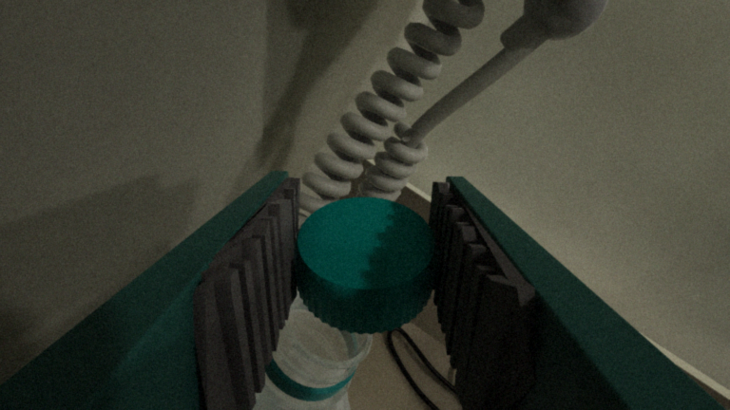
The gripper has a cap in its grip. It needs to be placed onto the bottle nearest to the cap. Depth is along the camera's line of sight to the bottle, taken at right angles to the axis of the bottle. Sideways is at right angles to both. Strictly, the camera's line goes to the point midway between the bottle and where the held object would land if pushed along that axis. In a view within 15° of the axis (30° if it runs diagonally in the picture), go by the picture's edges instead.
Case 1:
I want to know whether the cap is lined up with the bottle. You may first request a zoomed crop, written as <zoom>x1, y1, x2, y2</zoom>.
<zoom>270, 140, 540, 410</zoom>
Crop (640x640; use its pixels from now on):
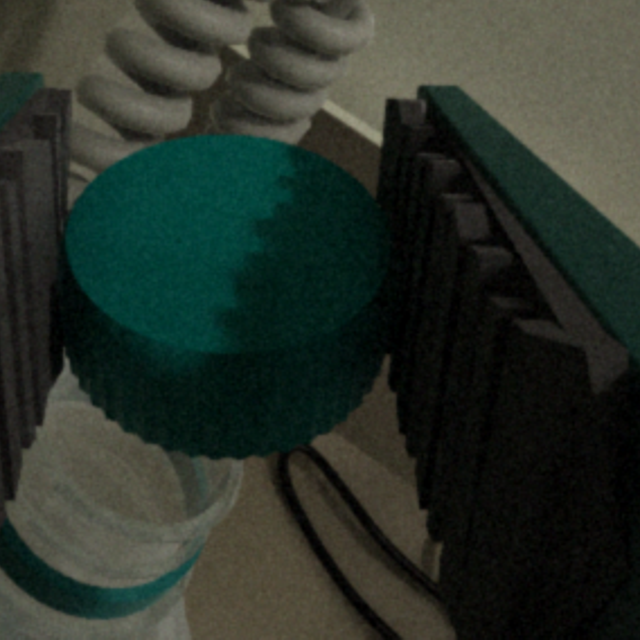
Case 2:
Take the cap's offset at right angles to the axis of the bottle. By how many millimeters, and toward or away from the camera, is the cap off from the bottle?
3.2 mm toward the camera.
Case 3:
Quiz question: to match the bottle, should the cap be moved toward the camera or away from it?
Away from it
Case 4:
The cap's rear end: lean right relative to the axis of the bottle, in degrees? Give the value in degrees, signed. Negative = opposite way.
-22.4
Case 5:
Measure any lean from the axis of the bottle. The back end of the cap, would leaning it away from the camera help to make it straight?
Yes
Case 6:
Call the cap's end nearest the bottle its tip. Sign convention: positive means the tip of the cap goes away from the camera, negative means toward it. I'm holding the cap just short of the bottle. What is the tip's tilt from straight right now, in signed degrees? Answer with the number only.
15.7
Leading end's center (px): (225, 315)
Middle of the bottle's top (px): (142, 421)
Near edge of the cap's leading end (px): (153, 447)
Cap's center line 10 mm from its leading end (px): (228, 241)
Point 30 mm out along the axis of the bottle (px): (271, 243)
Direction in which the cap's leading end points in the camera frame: [-0.03, 0.81, 0.59]
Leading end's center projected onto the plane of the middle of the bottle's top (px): (133, 441)
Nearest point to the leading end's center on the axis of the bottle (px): (232, 297)
